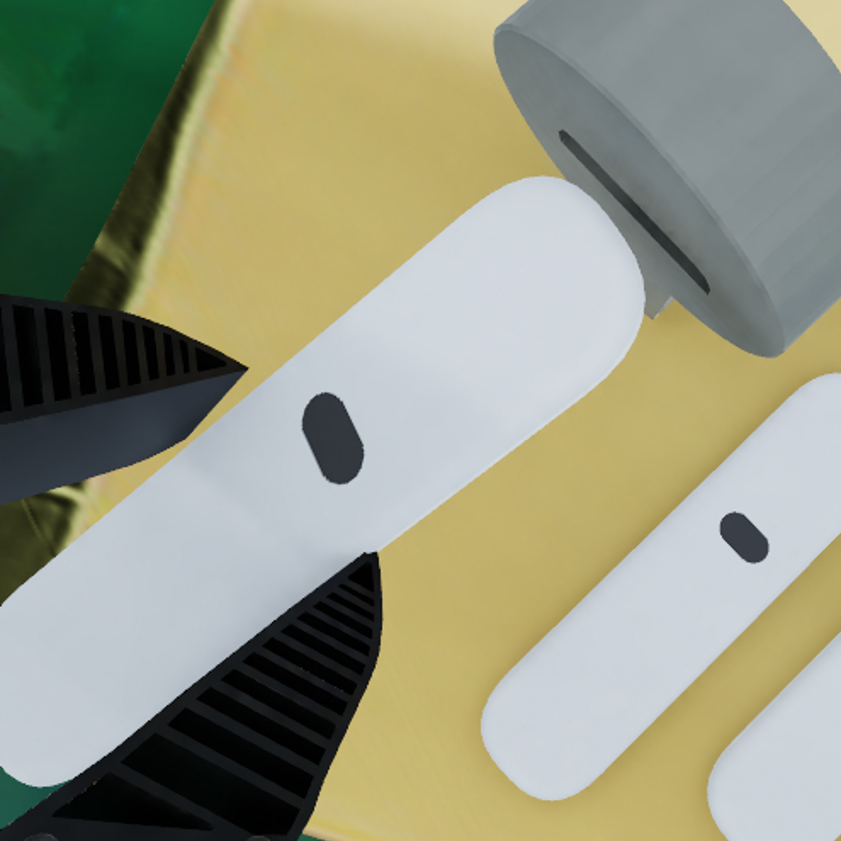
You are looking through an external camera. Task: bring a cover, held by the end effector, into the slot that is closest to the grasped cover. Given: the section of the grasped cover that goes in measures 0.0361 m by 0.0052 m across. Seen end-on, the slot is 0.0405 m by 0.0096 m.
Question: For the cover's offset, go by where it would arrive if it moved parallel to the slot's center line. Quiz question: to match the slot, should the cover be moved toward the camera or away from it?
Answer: Away from it
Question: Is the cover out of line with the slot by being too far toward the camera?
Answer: Yes
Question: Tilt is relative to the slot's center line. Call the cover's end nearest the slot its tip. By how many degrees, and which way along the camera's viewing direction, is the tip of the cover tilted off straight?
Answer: 16° toward the camera
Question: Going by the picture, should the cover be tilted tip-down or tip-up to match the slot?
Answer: tip-up
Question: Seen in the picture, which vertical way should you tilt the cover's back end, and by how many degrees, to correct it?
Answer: Down, 3°
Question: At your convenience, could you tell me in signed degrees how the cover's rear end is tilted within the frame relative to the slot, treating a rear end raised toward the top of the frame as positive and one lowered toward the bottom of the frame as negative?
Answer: +3°
